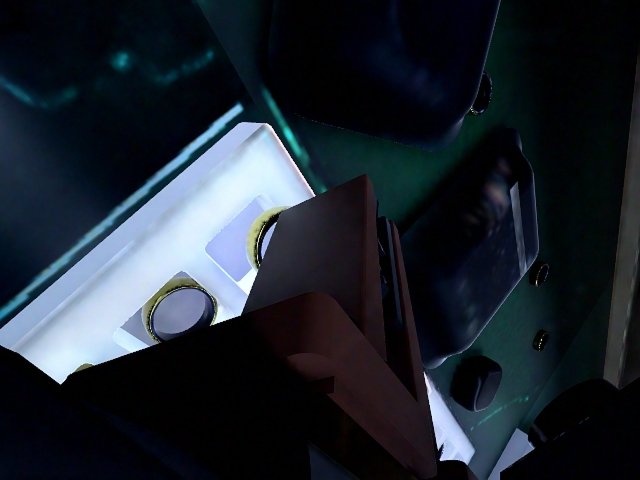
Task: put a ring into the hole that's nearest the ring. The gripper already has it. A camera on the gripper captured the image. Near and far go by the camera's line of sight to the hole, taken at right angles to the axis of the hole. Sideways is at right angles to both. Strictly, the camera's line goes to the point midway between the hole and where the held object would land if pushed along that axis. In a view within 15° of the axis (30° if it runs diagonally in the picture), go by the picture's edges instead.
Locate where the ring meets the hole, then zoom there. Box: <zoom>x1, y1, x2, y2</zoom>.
<zoom>150, 140, 370, 360</zoom>
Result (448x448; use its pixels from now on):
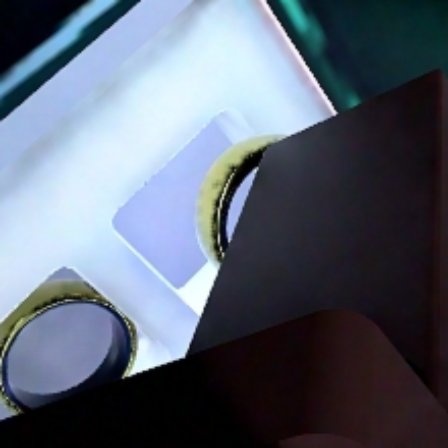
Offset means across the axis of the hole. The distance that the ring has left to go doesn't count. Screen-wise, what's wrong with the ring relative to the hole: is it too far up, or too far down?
It's too far up on the screen.
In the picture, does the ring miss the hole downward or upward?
It misses upward in the picture.
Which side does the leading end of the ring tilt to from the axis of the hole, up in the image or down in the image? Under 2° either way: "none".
none
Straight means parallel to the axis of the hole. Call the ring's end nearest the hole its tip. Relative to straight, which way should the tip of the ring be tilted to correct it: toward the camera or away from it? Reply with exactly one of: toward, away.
toward
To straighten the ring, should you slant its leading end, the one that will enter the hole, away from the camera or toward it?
toward
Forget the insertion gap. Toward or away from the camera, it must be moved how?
Away from the camera
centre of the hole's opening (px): (218, 216)
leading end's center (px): (266, 208)
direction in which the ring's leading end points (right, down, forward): [-0.55, -0.23, 0.81]
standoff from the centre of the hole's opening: 16 mm
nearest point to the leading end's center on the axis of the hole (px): (266, 245)
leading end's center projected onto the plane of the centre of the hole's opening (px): (217, 182)
